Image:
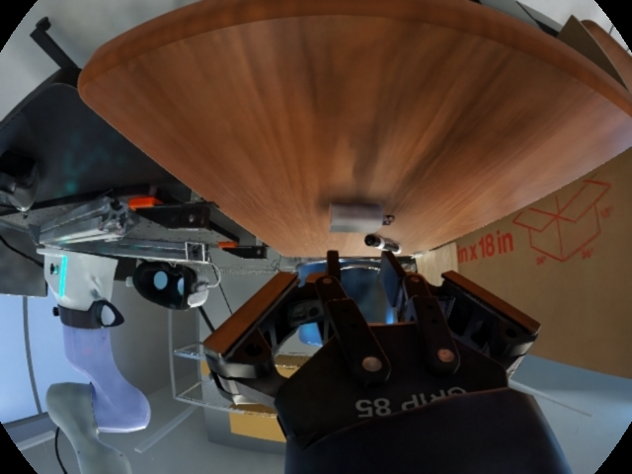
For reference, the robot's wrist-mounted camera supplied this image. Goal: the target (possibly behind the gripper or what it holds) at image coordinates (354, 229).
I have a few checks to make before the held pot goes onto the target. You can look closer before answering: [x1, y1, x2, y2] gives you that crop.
[240, 150, 430, 340]
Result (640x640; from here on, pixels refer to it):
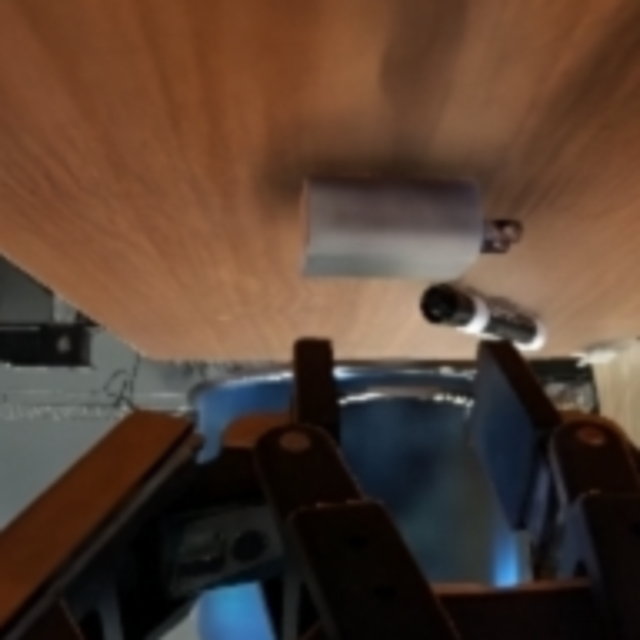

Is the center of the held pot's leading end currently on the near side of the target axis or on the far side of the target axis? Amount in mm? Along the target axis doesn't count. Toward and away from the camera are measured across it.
Hard to tell from this view: probably between 5.0 mm to the near side and 12.0 mm to the far side. A closer look or another angle would help.

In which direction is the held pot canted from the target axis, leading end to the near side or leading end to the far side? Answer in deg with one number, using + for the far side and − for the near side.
5

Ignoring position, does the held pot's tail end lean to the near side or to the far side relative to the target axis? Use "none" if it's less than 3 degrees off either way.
near side
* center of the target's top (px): (386, 269)
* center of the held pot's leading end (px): (363, 394)
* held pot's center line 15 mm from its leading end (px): (364, 448)
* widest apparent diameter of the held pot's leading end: 354 px
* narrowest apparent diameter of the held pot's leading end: 62 px
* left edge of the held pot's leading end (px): (187, 397)
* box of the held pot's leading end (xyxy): [186, 356, 541, 419]
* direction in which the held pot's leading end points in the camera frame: [0.00, -0.96, 0.28]
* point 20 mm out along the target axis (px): (387, 340)
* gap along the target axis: 34.9 mm
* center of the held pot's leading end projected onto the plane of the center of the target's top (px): (361, 270)
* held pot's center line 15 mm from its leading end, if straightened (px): (364, 448)
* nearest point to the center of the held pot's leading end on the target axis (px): (388, 393)
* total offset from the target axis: 6.8 mm
